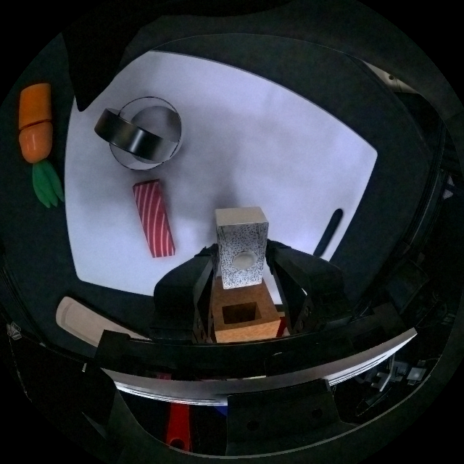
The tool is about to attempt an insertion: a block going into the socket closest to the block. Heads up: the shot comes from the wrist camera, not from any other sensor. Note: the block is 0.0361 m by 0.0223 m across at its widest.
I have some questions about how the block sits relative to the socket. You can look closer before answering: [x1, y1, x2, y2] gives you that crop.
[150, 190, 340, 380]
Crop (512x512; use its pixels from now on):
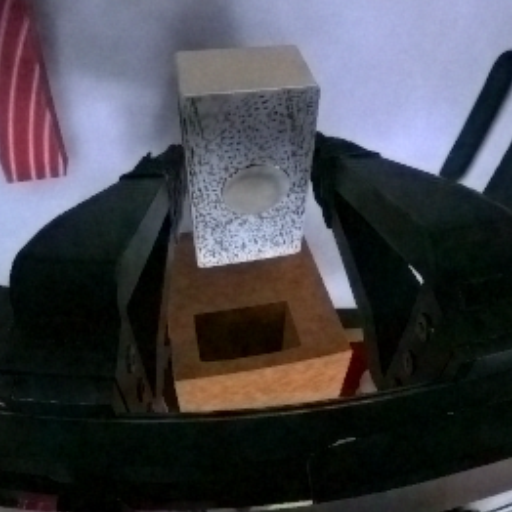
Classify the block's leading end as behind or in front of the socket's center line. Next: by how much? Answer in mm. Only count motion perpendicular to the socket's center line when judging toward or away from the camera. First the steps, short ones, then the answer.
Leading end at (244, 237), socket at (246, 331)
Gap along the axis ≈ 30.6 mm
Pushed straight in, it lands at (244, 291)
Its miss has a component of 39.6 px away from the viewer
Scale that way ≈ 2.0 px/mm
Offset = 39.6 / 2.0 = 19.8 mm
So: behind, 19.8 mm
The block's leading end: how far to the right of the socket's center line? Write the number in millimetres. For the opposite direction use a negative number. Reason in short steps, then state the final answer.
Leading end at (244, 237), socket at (246, 331)
Gap along the axis ≈ 30.6 mm
Pushed straight in, it lands at (244, 291)
Its miss has a component of 1.5 px to the left
Scale that way ≈ 2.59 px/mm
Offset = 1.5 / 2.59 = 0.6 mm
So: -0.6
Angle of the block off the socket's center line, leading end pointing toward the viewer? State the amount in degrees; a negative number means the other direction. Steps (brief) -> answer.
If it were straight, the block would be seen about 46° from end-on
It's seen about 37° from end-on
Its rear end leans 46 - 37 = 9° toward the viewer, so its leading end points away from the viewer
So: -9
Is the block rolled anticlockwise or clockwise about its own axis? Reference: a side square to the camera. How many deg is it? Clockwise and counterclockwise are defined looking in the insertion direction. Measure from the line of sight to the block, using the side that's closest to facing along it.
anticlockwise, 10 deg
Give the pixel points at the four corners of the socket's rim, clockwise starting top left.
(192, 314), (286, 300), (302, 347), (200, 364)
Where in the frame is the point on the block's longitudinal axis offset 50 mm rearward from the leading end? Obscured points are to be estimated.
(243, 131)
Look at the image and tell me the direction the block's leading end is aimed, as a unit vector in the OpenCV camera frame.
[0.03, 0.79, 0.62]
